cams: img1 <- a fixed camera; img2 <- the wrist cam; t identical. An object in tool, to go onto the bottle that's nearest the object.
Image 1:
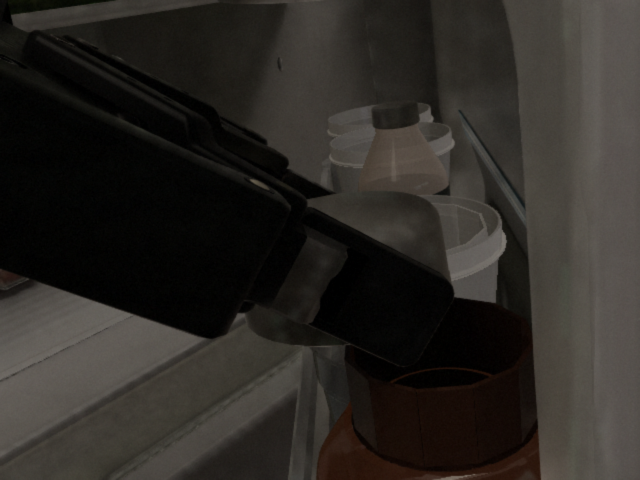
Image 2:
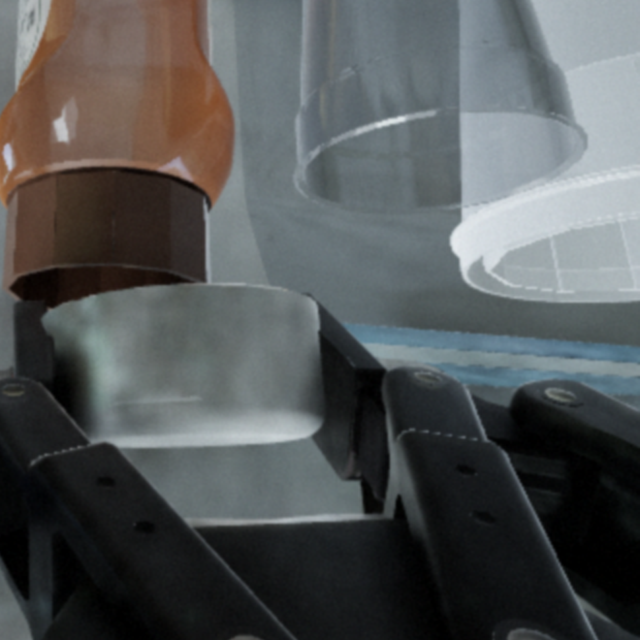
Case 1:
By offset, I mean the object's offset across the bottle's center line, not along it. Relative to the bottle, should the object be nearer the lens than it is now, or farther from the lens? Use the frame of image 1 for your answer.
Nearer

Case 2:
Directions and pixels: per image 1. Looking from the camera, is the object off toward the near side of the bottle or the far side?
Far side

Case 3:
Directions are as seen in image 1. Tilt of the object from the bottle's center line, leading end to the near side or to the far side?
near side

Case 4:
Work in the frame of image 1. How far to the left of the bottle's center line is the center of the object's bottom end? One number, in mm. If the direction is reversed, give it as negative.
21.4

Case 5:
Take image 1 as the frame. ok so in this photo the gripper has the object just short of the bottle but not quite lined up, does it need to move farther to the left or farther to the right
farther to the right

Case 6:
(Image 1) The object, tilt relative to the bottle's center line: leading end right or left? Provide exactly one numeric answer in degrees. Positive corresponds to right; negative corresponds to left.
1
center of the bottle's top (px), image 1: (436, 338)
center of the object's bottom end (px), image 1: (348, 301)
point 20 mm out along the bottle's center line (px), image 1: (430, 265)
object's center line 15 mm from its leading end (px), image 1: (340, 247)
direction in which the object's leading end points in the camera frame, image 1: [0.15, 0.95, 0.28]
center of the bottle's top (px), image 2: (104, 293)
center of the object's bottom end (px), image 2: (174, 316)
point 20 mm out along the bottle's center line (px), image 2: (103, 381)
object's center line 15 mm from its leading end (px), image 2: (180, 392)
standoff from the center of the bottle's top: 8.9 mm
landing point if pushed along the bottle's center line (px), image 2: (173, 274)
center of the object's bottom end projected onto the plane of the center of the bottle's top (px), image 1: (352, 331)

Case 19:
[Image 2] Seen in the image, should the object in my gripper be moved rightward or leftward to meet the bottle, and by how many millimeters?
Leftward, 14.7 mm

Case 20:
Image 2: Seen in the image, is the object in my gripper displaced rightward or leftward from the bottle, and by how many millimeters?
Rightward, 14.7 mm

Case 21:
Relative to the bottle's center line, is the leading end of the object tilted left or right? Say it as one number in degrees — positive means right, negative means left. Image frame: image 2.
-4
